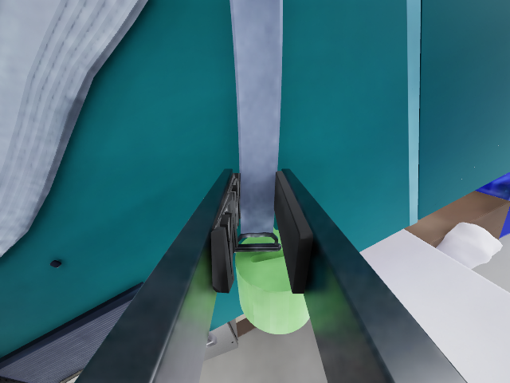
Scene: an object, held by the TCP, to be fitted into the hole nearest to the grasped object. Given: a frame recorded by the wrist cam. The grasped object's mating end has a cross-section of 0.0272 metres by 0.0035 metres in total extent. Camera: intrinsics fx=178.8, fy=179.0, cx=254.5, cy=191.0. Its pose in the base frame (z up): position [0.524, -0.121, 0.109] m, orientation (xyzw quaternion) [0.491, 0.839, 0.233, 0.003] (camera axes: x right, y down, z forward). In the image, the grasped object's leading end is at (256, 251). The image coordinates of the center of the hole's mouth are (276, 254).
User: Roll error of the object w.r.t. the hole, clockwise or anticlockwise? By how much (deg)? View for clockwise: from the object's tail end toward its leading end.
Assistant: 13 degrees clockwise
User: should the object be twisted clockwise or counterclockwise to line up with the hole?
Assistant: counterclockwise
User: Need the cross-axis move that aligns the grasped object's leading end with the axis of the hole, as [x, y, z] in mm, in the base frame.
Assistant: [-6.0, 8.7, 2.1]
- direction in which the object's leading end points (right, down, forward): [0.04, 0.91, 0.40]
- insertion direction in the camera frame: [0.04, 0.91, 0.41]
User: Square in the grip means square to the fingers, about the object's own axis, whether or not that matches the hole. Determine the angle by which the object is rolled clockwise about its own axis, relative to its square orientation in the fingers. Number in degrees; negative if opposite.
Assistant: 1
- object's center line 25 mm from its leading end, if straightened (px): (254, 211)
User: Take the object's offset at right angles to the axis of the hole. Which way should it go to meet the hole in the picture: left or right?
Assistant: Right
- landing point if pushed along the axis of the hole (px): (256, 255)
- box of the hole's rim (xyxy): [250, 247, 300, 262]
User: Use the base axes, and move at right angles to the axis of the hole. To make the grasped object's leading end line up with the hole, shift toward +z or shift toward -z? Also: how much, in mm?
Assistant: 2.1 mm +z
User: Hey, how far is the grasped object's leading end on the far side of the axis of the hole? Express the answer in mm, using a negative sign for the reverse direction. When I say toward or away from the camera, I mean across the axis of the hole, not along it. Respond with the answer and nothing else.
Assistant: -0.7
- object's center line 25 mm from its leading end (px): (254, 211)
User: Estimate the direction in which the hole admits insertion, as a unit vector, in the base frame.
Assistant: [0.82, 0.57, 0.00]
